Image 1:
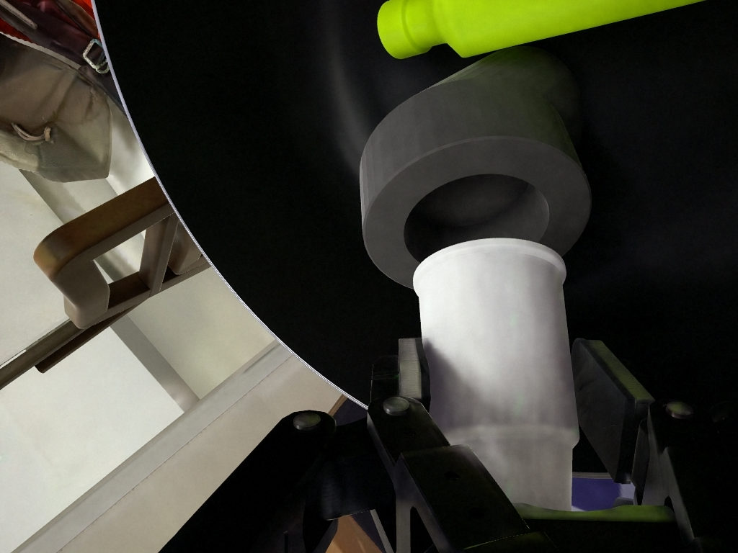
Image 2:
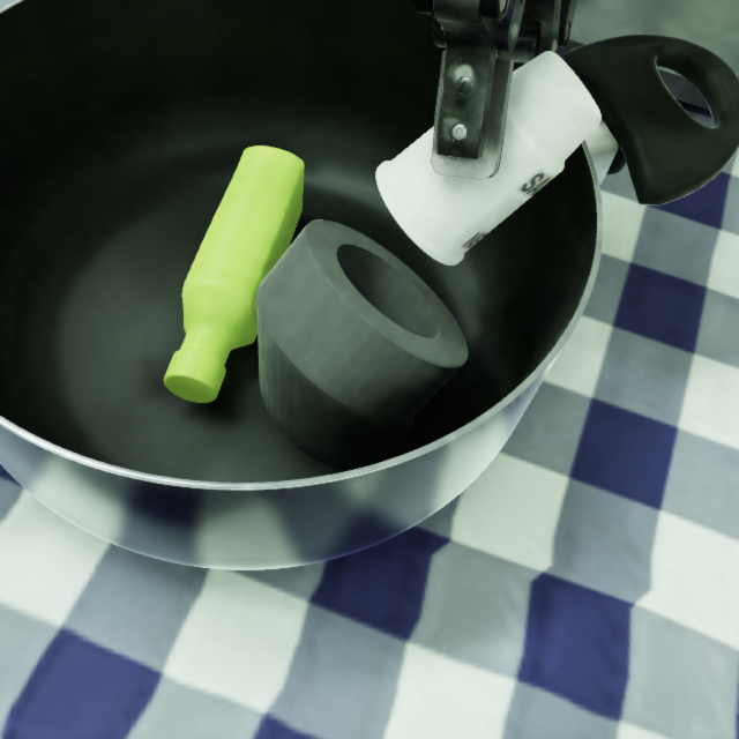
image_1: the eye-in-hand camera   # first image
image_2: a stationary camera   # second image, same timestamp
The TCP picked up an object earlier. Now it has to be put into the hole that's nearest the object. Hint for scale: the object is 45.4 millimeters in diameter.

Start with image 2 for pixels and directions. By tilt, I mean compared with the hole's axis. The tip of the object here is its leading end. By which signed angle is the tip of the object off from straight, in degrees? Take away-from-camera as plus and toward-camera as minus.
+6°
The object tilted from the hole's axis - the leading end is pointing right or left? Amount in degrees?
Left, 10 degrees
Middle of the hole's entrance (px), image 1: [475, 229]
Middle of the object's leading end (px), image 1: [487, 276]
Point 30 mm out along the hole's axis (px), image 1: [491, 297]
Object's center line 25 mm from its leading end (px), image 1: [494, 353]
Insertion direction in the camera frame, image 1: [-0.05, -0.78, 0.62]
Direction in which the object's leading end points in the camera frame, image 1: [0.01, -0.88, 0.47]
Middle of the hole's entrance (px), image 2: [390, 290]
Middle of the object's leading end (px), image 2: [418, 215]
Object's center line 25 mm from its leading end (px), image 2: [471, 171]
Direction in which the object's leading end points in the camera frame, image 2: [-0.71, 0.52, 0.47]
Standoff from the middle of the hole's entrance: 2.9 cm
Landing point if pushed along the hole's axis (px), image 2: [369, 272]
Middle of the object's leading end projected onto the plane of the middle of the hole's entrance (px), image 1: [472, 209]
